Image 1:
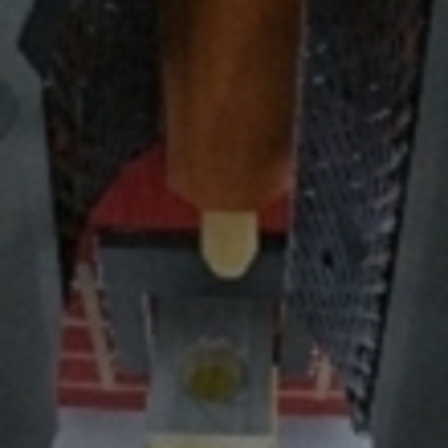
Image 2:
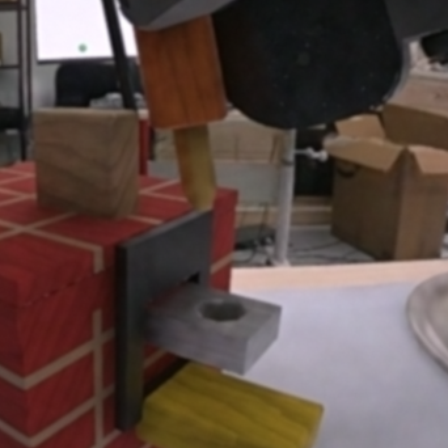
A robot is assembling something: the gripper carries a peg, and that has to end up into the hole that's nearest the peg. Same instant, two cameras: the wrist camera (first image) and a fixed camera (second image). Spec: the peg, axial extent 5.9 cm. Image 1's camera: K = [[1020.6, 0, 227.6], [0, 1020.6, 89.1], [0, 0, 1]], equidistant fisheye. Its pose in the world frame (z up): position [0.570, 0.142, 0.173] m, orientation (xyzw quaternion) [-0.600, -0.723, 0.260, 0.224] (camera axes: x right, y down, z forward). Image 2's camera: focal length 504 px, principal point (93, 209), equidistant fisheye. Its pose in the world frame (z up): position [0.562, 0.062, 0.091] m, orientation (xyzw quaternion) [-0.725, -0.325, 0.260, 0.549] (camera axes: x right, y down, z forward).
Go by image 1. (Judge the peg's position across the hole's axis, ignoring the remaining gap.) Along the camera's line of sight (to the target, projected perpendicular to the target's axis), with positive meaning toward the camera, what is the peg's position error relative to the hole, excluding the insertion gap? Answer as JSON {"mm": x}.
{"mm": -5.8}
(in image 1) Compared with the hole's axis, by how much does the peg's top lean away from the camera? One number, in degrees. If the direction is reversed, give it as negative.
11.3
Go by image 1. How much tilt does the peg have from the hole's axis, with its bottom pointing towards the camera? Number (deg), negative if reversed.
11.3
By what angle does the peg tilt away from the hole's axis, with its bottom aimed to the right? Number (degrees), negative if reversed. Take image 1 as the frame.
0.0
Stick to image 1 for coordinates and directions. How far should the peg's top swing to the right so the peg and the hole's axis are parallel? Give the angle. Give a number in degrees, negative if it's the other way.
0.0
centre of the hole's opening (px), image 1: (211, 372)
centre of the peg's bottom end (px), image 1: (228, 268)
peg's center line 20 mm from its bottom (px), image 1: (230, 142)
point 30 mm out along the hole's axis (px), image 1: (210, 255)
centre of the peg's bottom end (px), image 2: (202, 209)
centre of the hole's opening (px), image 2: (221, 309)
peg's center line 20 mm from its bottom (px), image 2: (184, 97)
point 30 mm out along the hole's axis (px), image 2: (230, 142)
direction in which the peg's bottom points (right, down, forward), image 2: [0.17, 0.98, 0.14]
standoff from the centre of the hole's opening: 17.3 mm
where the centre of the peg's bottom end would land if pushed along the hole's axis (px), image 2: (198, 298)
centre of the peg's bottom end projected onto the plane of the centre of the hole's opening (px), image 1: (226, 333)
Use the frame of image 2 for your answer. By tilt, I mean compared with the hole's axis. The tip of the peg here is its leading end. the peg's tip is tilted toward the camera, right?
yes
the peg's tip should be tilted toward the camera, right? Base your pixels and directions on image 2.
no
